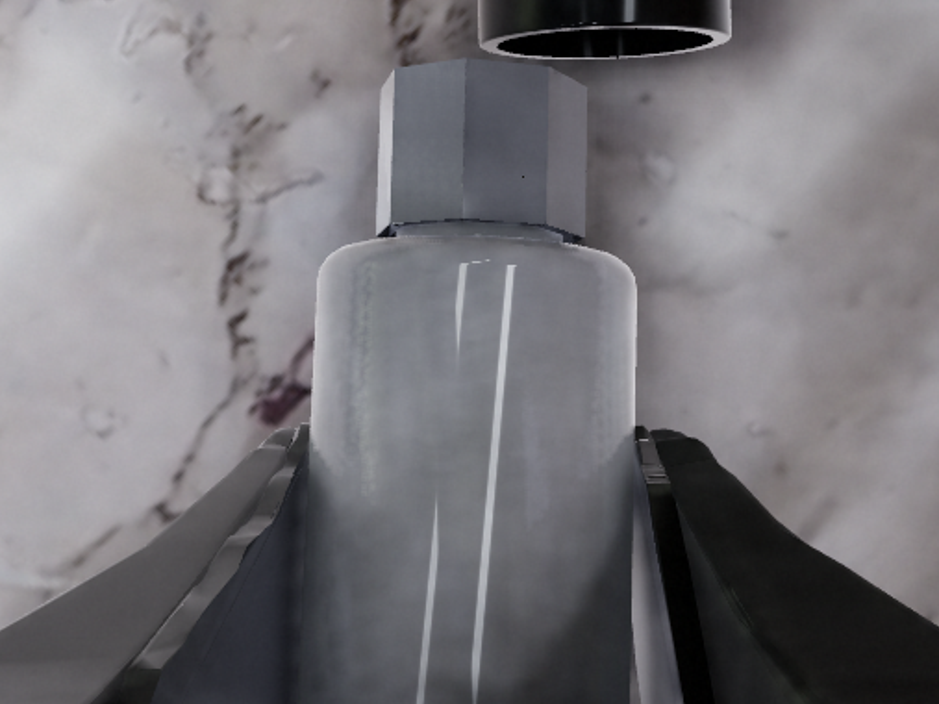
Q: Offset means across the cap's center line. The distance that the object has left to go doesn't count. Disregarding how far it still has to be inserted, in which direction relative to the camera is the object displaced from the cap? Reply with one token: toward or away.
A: toward
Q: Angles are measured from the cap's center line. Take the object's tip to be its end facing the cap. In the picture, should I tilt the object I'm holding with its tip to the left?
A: Yes
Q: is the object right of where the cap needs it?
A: no
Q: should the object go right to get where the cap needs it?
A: yes
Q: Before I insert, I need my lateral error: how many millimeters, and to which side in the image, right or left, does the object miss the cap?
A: 13.6 mm, left
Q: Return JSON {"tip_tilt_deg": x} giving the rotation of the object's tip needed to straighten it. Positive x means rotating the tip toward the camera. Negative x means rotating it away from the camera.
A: {"tip_tilt_deg": 10}
